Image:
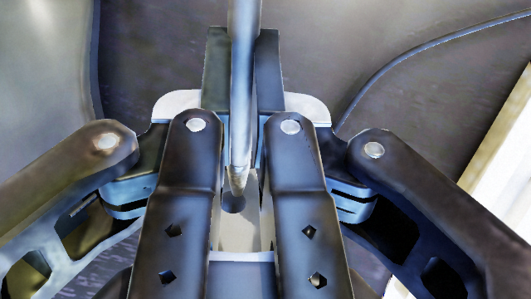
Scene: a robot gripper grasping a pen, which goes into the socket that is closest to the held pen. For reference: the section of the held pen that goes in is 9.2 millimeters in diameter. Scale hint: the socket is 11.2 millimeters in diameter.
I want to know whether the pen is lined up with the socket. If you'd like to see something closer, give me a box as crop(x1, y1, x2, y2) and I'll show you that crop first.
crop(180, 150, 280, 250)
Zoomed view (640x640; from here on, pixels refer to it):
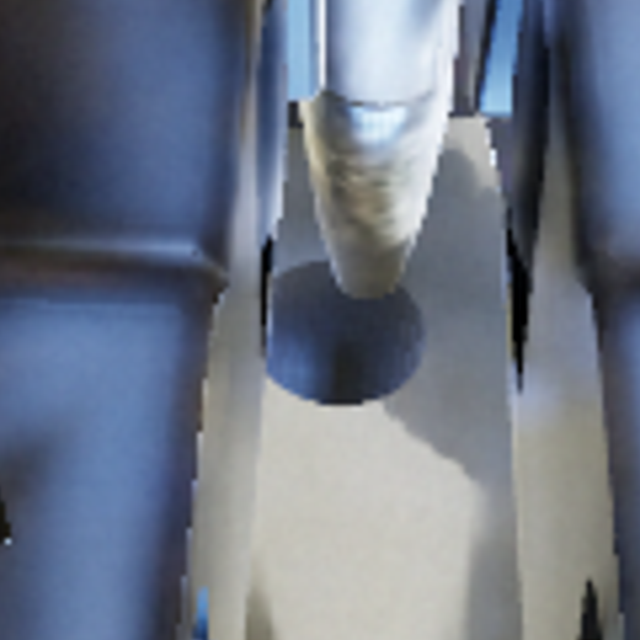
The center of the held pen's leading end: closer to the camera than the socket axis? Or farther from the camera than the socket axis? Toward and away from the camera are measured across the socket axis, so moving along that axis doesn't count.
Farther
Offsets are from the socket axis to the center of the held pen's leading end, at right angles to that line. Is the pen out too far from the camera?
Yes
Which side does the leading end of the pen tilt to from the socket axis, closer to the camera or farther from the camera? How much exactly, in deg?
0.7° farther
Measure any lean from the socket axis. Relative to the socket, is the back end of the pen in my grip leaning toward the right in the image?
No
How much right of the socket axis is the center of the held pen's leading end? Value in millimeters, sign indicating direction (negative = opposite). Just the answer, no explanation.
1
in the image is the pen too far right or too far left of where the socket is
too far right
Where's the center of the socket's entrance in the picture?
[337, 331]
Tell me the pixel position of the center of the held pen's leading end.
[367, 275]
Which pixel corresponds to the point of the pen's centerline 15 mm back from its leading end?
[373, 121]
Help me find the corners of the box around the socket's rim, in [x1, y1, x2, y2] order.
[247, 260, 426, 406]
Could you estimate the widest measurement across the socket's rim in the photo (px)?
179
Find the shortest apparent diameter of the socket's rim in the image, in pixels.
144
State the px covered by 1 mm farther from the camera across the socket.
13.0
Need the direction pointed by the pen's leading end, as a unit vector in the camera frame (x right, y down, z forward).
[-0.07, 0.68, 0.73]
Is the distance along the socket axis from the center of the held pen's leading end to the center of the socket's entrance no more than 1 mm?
Yes
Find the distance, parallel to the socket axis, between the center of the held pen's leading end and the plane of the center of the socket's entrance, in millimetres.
1 mm
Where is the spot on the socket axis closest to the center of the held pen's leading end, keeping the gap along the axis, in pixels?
[337, 326]
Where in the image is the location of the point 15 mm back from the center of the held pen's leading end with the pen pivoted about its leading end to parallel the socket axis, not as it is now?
[393, 121]
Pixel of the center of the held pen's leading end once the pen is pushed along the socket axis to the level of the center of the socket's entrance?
[366, 280]
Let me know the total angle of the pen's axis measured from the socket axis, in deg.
4.5
